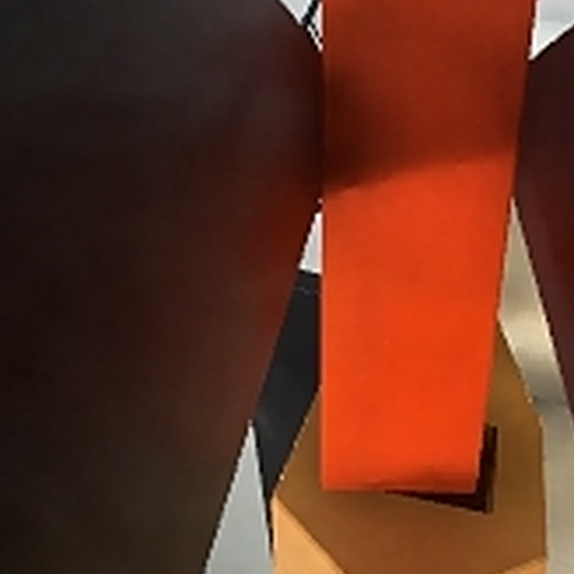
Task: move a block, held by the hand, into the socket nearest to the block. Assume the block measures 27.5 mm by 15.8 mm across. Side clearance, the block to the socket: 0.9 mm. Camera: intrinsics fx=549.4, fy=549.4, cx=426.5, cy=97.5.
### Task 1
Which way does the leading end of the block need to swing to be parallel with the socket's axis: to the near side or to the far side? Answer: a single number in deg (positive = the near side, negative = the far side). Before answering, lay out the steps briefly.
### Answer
If it were straight, the block would be seen about 38° from end-on
It's seen about 39° from end-on
Its rear end leans 39 - 38 = 1° to the far side, so its leading end points to the near side
Final answer: -1

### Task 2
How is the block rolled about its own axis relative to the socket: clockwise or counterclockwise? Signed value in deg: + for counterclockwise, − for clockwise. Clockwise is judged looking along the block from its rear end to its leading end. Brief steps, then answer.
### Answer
Across its leading end, its midline runs from [327, 449] to [472, 453]
Matched to the socket, that would run from [330, 437] to [472, 466]
So it's rolled about 11° counterclockwise
Final answer: +11

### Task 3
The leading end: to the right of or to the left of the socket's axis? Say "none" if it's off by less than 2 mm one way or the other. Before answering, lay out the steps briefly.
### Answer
Leading end at [400, 451], socket at [419, 451]
Gap along the axis ≈ 0.6 mm
Pushed straight in, it lands at [400, 453]
Its miss has a component of 19.1 px left
Scale that way ≈ 5.24 px/mm
Offset = 19.1 / 5.24 = 3.6 mm
Final answer: left

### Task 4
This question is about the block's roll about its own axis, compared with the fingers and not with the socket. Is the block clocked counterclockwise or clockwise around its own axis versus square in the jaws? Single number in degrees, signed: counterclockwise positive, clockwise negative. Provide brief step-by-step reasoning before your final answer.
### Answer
Across its leading end, its midline runs from [327, 449] to [472, 453]
Square in the fingers, that would run from [327, 449] to [472, 453]
So it's rolled about 0°
Final answer: 0

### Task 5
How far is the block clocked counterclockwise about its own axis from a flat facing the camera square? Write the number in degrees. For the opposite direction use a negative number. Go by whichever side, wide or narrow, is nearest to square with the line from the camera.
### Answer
+2
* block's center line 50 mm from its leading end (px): [414, 221]
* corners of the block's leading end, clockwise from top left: [333, 413], [468, 417], [476, 494], [320, 491]
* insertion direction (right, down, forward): [-0.06, 0.94, 0.33]
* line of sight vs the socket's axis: 38 degrees
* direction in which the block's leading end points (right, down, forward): [-0.06, 0.95, 0.32]
